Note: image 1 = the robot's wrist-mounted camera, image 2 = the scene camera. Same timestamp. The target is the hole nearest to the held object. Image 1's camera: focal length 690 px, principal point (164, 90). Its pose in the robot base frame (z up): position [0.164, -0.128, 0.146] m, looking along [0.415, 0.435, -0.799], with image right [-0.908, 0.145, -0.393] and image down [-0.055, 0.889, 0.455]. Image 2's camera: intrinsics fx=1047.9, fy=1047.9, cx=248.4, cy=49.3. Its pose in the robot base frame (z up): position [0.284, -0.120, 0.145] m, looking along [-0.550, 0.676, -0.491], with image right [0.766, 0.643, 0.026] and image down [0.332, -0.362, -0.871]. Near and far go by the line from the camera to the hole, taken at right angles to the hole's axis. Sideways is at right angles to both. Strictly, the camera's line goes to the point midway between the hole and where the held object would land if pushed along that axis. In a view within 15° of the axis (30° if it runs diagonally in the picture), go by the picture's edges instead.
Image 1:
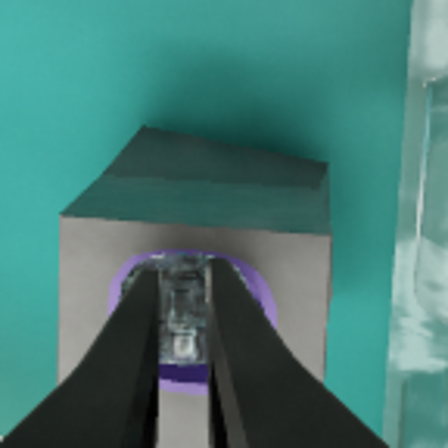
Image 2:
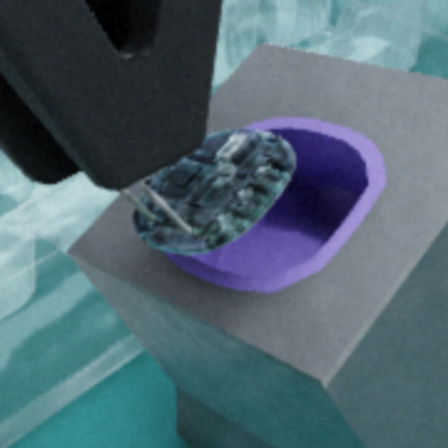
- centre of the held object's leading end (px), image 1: (183, 308)
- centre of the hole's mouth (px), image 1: (189, 322)
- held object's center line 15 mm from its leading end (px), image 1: (183, 348)
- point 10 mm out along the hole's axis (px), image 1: (183, 346)
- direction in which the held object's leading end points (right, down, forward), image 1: [0.03, -0.11, 0.99]
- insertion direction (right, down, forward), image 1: [0.15, -0.10, 0.98]
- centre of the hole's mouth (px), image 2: (268, 196)
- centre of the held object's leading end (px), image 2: (214, 190)
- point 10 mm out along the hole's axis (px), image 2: (236, 146)
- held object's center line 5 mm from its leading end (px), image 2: (194, 163)
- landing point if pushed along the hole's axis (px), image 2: (241, 231)
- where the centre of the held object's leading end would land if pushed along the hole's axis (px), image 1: (188, 291)
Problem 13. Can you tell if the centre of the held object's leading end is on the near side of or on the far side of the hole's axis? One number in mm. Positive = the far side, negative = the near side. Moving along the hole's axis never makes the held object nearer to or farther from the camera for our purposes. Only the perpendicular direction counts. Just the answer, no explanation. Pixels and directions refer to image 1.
-6
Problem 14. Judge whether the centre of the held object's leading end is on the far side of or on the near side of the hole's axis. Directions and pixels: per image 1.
near side
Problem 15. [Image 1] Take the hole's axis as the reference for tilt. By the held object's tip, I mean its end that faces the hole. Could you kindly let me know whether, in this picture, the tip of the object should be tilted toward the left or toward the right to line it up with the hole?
The tip should be tilted toward the right.
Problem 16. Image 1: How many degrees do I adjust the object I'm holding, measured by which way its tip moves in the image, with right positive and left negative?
7°
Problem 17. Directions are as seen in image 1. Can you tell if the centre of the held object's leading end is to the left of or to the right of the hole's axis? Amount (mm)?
2 mm left
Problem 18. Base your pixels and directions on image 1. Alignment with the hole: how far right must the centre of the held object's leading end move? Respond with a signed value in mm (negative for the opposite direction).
2
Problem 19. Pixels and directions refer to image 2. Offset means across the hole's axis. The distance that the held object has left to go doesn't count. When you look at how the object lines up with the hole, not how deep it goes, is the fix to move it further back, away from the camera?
Yes
